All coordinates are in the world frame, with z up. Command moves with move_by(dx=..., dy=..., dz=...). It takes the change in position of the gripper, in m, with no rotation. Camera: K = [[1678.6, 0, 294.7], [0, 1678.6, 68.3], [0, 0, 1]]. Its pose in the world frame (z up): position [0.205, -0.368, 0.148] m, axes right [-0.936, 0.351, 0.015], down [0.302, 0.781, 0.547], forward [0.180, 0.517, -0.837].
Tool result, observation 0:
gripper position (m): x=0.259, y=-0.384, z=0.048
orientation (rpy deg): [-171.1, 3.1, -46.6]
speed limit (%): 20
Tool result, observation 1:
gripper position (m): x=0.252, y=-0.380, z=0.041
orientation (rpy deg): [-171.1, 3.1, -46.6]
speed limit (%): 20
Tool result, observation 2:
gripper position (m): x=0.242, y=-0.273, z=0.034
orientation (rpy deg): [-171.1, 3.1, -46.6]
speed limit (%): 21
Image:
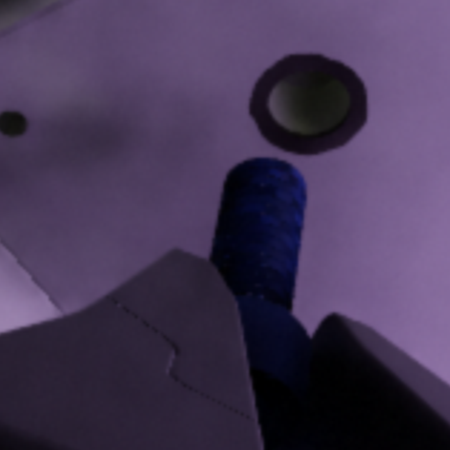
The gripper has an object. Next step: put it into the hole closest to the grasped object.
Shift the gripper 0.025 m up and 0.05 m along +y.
move_by(dx=0.000, dy=0.050, dz=0.025)
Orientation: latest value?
[-171.1, 3.1, -46.6]
